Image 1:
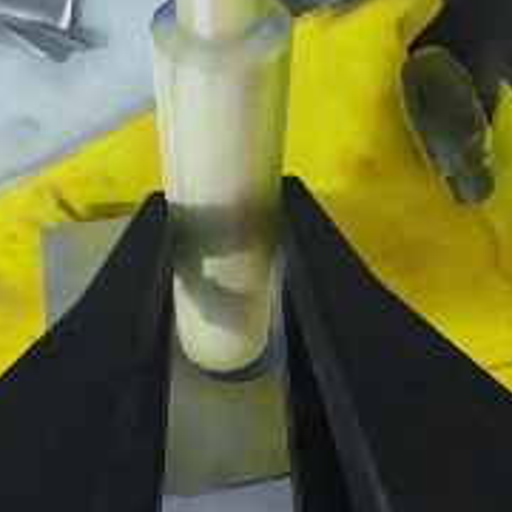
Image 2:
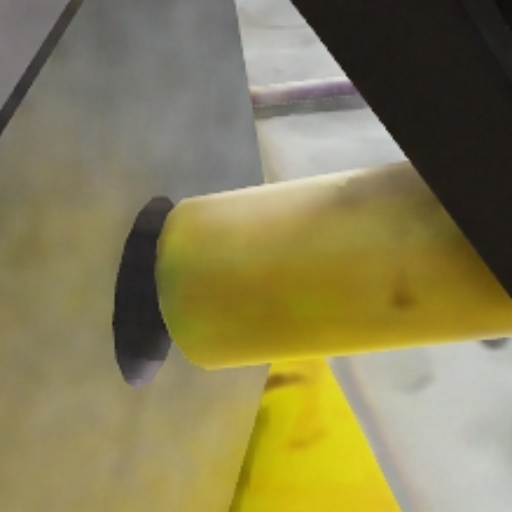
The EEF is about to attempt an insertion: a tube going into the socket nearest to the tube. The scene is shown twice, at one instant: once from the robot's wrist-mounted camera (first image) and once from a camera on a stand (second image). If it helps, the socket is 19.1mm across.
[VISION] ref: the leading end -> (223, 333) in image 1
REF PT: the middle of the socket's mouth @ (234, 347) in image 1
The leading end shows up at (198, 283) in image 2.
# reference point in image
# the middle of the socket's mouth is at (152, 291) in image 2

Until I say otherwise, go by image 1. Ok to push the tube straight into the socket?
No. Swing the tube's back end 18 degrees to the far side, pivoting on its leading end. Shift the tube 2 mm right. Then guide it straight in.
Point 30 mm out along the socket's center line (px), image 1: (233, 228)
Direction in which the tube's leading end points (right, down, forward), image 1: [0.02, 0.73, 0.69]
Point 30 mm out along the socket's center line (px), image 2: (452, 327)
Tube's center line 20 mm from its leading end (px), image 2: (385, 257)
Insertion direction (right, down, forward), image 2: [-0.98, -0.10, 0.15]
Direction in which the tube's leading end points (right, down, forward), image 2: [-0.93, 0.14, 0.33]
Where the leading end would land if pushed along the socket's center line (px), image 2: (159, 279)
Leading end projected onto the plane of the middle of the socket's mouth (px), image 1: (223, 347)
